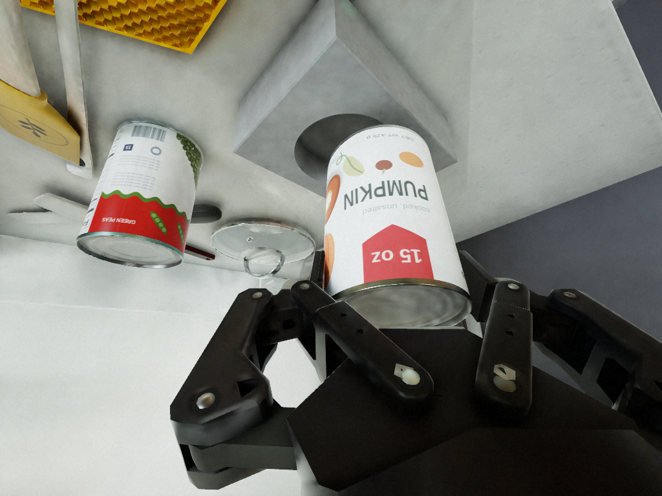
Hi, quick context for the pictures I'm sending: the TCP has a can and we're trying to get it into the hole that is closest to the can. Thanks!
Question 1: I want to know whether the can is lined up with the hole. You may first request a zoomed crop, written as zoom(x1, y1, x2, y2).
zoom(220, 80, 560, 420)
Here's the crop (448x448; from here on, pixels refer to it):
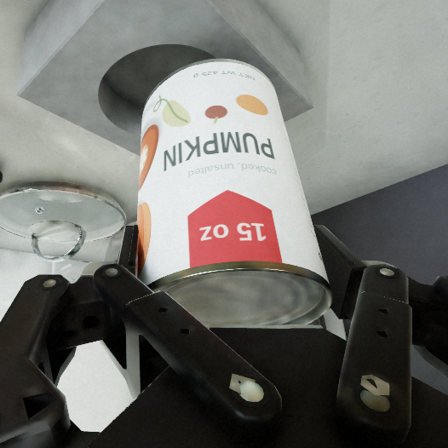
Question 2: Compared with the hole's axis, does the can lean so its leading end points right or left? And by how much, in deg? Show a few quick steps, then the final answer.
Leading end at (207, 118)
50 mm back along its center line: (215, 188)
If it were straight, that would be at (216, 200)
The difference has a component of 1.1 px left
At about 2.07 px/mm, that's 1.1 / 2.07 = 0.5 mm
Its back end leans asin(0.5 / 50) = 1° that way, so its leading end points right
Final answer: Right, 1°
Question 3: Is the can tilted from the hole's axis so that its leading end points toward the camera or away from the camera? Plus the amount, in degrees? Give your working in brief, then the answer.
If it were straight, the can would be seen about 53° from end-on
It's seen about 40° from end-on
Its back end leans 53 - 40 = 13° toward the camera, so its leading end points away from the camera
Final answer: Away, 13°
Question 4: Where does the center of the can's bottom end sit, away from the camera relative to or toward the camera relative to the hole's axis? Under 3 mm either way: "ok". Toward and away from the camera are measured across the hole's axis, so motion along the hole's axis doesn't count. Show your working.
Leading end at (207, 118), hole at (164, 98)
Gap along the axis ≈ 22.1 mm
Pushed straight in, it lands at (204, 87)
Its miss has a component of 5.5 px toward the camera
Scale that way ≈ 1.18 px/mm
Offset = 5.5 / 1.18 = 4.7 mm
Final answer: Toward
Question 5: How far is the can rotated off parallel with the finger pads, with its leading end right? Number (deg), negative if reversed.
1
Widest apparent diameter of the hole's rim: 134 px
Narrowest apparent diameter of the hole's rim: 92 px
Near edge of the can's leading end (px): (207, 57)
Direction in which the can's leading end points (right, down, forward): [0.02, -0.82, 0.57]
